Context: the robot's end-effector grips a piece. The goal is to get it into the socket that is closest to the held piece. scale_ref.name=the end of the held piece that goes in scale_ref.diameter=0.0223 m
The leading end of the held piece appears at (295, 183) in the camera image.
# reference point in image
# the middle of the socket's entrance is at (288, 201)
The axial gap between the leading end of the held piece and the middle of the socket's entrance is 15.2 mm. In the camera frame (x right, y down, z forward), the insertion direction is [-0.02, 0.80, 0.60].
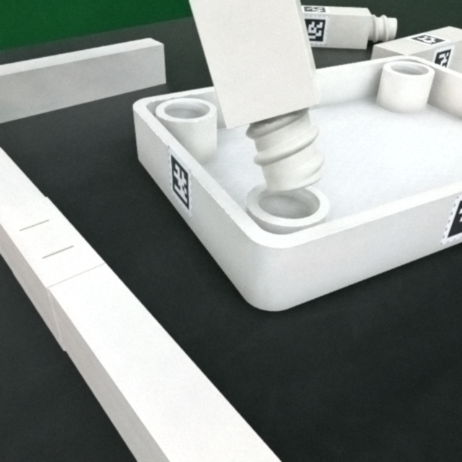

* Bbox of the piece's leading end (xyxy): [268, 174, 323, 193]
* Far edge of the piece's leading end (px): (298, 176)
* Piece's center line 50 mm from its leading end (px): (257, 38)
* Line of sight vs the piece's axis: 76.7°
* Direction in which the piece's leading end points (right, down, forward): [0.28, 0.92, 0.28]
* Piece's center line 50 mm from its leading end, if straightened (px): (312, 36)
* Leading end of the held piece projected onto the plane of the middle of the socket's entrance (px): (291, 219)

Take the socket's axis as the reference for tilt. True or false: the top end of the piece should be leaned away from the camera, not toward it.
False

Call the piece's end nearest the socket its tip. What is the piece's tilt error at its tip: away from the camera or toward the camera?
The tip is off by 16.6° toward the camera.

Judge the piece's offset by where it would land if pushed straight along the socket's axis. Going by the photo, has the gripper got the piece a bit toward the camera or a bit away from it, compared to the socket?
A bit toward the camera, 12.0 mm.

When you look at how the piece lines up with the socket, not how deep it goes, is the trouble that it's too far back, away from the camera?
No

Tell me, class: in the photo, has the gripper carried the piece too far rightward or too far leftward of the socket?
It has carried it too far rightward.

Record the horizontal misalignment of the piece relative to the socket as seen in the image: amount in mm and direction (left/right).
1.9 mm right
